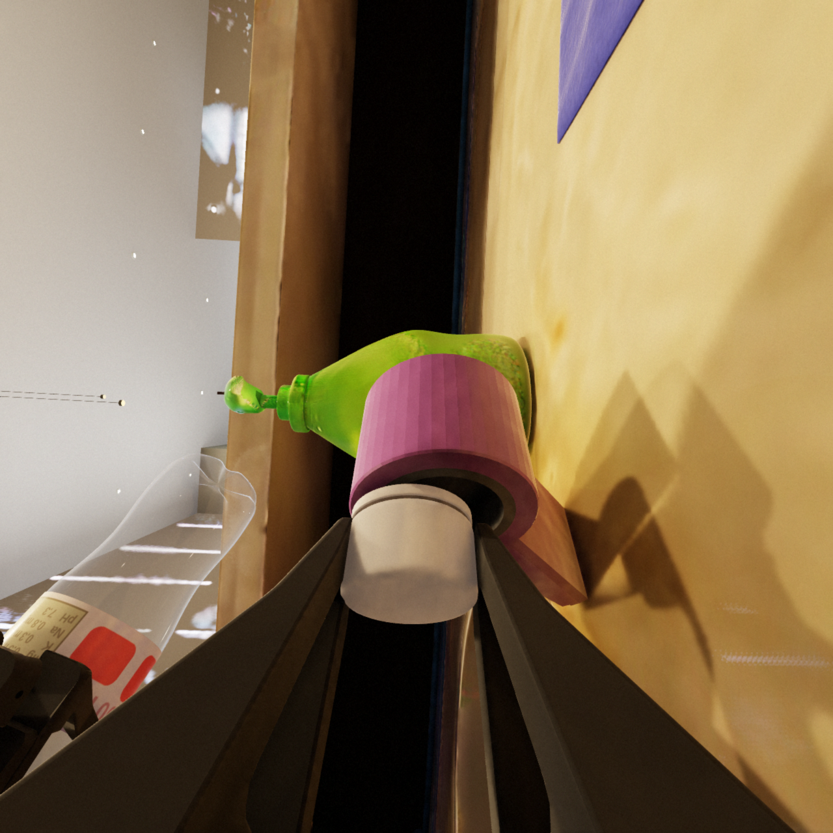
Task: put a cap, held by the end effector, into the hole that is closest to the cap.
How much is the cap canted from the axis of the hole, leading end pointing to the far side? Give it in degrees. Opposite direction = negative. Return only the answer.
-3

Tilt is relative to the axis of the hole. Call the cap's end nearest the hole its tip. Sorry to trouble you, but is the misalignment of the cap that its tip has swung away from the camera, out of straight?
No

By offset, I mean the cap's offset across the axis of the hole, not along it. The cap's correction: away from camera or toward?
Away from the camera.
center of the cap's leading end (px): [411, 517]
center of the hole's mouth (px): [443, 514]
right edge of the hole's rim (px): [503, 515]
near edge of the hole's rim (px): [445, 476]
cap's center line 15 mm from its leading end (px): [409, 574]
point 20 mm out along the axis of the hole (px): [445, 588]
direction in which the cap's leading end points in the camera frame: [0.02, -0.72, 0.69]
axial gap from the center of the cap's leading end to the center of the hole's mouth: 2.4 mm
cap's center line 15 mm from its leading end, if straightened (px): [409, 572]
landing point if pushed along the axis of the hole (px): [412, 509]
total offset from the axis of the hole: 8.4 mm
